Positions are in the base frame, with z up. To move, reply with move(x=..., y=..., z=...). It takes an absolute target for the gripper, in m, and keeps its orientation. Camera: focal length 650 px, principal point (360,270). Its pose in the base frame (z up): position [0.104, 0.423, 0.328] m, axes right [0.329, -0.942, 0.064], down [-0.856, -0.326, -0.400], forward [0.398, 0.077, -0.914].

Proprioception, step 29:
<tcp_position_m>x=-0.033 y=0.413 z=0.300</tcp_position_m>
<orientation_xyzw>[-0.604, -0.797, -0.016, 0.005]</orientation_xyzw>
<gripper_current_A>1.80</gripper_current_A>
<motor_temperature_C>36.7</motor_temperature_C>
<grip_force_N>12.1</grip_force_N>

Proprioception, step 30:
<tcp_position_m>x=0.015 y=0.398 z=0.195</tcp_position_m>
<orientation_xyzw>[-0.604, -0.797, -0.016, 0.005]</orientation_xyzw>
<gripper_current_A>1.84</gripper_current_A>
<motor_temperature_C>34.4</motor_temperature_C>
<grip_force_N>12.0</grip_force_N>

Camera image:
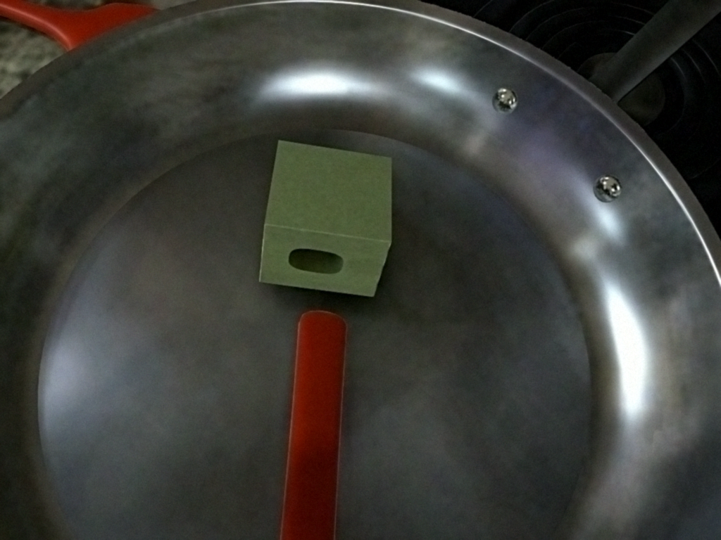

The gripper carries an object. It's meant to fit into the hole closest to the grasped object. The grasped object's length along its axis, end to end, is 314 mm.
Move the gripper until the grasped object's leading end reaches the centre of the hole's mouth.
move(x=0.039, y=0.410, z=0.182)
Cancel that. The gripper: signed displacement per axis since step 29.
x=0.048 y=-0.015 z=-0.105
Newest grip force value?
12.0 N
